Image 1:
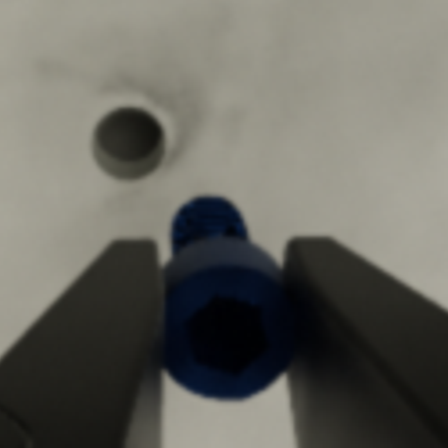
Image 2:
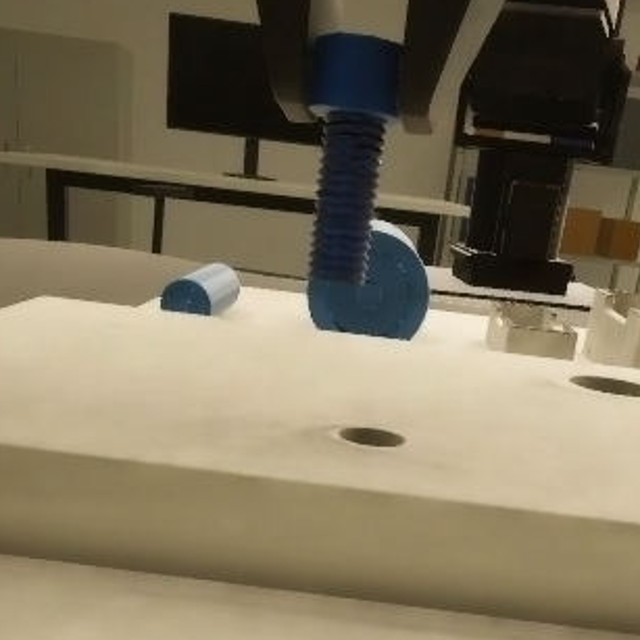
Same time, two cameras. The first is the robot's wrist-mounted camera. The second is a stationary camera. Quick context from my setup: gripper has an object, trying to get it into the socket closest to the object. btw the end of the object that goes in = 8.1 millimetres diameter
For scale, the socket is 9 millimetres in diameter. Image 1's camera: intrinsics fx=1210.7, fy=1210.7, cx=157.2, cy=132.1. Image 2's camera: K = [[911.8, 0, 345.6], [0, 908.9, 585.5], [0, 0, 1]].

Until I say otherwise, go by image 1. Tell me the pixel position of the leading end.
(207, 229)

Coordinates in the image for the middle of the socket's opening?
(128, 143)

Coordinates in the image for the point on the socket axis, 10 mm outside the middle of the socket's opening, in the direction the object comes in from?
(128, 156)

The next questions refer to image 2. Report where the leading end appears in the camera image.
(335, 281)

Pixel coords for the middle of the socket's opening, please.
(371, 436)

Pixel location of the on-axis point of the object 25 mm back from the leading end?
(361, 73)

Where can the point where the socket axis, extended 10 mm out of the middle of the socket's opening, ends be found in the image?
(381, 361)

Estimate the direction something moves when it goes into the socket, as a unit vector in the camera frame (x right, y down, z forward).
[-0.11, 0.90, 0.41]

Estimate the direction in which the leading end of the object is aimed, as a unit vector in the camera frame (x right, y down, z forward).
[-0.14, 0.94, 0.32]

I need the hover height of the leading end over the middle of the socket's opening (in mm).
18.3 mm

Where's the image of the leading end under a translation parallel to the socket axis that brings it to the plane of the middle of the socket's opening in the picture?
(322, 415)

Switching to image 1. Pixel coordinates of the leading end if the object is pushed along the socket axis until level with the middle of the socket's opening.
(197, 197)

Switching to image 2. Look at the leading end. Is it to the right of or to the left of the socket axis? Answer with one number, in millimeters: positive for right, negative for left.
-7.2

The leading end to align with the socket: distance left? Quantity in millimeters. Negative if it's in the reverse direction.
-7.2

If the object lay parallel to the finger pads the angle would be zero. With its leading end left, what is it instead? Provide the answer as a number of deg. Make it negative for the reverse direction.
+1

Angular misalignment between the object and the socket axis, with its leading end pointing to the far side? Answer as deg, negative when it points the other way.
-6

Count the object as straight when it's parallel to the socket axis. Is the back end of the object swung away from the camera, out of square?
Yes

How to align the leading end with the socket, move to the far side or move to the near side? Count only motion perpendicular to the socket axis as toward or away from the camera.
Near side

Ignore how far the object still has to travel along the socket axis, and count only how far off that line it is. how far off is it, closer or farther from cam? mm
farther, 8.1 mm

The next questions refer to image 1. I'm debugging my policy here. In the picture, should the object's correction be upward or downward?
Upward
